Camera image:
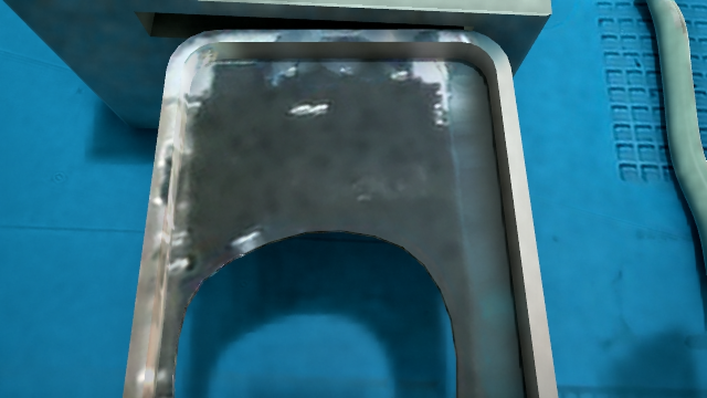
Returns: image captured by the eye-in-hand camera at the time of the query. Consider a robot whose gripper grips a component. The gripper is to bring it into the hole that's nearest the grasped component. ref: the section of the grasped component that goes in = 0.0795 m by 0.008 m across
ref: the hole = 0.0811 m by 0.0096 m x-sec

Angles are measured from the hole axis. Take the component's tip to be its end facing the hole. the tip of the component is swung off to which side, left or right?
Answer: left

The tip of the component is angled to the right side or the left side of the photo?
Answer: It is angled to the left side.

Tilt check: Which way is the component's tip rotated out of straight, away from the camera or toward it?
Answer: The tip is rotated 2° away from the camera.

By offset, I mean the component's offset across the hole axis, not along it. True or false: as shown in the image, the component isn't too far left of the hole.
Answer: True

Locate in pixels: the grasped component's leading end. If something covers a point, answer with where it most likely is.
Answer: (340,40)

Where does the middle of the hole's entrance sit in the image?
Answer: (305,31)

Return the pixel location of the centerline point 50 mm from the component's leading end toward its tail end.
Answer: (341,237)

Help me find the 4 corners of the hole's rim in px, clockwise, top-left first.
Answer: (134,11), (474,26), (464,50), (150,36)

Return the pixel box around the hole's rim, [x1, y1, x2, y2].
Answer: [134, 11, 474, 50]

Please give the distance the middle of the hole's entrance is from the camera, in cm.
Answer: 12.5 cm

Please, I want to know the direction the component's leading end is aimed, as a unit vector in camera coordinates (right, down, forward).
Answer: [-0.01, -0.94, 0.33]

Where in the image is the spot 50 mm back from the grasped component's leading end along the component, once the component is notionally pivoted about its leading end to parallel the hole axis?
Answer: (327,239)

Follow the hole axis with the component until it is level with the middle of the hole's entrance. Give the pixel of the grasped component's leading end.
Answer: (340,33)

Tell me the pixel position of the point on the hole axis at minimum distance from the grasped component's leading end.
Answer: (304,38)
